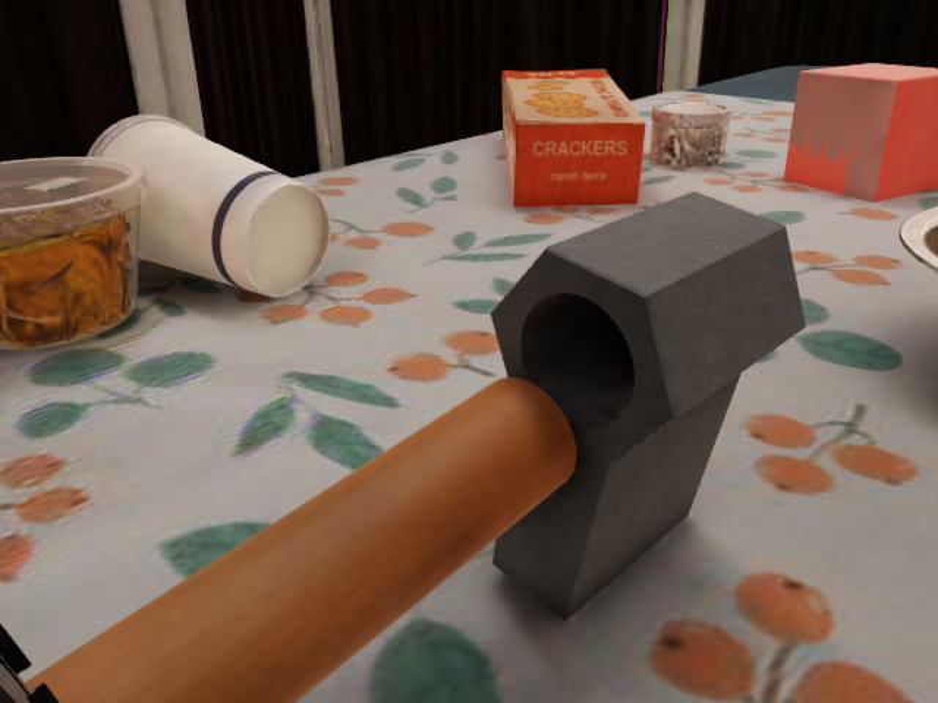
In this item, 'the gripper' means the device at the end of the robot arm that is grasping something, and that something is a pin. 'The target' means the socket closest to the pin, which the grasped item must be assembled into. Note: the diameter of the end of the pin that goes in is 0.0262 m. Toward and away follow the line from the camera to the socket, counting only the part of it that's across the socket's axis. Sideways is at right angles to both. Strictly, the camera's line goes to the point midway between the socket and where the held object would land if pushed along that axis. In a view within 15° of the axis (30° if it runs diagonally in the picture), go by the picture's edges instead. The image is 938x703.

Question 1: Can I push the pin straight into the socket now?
Not yet. Tilt the pin's back end 4.3 deg up in the image and 2.9 deg closer to the camera, pivoting on its leading end. Move the pin 8 mm up in the image and 20 mm closer to the camera. Then slide it straight in.
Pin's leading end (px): (530, 430)
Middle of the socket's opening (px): (574, 362)
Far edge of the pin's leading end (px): (498, 447)
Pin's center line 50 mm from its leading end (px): (346, 564)
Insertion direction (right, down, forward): [0.70, -0.32, 0.64]
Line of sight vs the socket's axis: 43.8 deg
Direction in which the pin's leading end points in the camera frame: [0.68, -0.41, 0.61]
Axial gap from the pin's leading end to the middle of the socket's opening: 2 mm
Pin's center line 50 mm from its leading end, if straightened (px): (341, 542)
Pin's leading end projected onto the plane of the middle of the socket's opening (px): (535, 427)
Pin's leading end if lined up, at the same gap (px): (569, 365)
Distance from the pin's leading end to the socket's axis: 21 mm
